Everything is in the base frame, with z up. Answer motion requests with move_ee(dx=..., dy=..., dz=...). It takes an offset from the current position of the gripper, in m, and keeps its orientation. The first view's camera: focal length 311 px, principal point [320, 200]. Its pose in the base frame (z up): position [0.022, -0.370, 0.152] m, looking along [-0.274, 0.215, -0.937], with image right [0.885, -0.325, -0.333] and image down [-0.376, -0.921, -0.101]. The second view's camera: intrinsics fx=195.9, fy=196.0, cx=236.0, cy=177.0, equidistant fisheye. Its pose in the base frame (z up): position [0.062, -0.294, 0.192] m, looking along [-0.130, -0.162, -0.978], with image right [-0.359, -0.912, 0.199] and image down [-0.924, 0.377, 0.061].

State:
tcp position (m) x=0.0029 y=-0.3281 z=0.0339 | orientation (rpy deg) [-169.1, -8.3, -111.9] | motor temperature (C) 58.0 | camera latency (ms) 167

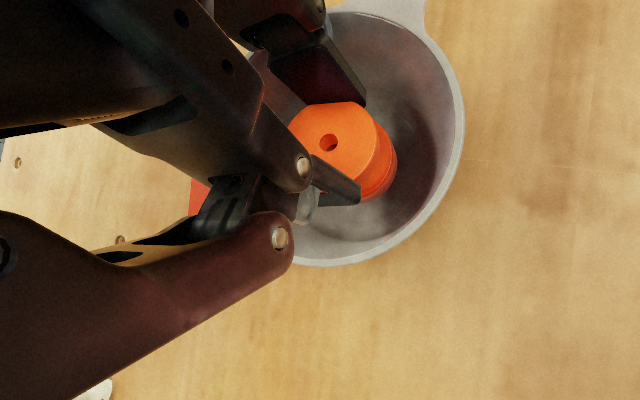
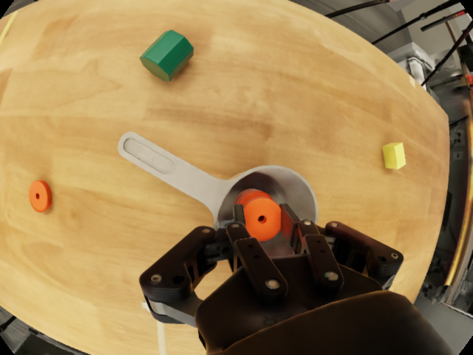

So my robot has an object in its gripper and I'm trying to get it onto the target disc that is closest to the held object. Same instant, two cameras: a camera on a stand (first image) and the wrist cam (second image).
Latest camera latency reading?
167 ms

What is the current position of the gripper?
x=0.0029 y=-0.3281 z=0.0339

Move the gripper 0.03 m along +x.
move_ee(dx=0.0300, dy=0.0000, dz=0.0000)
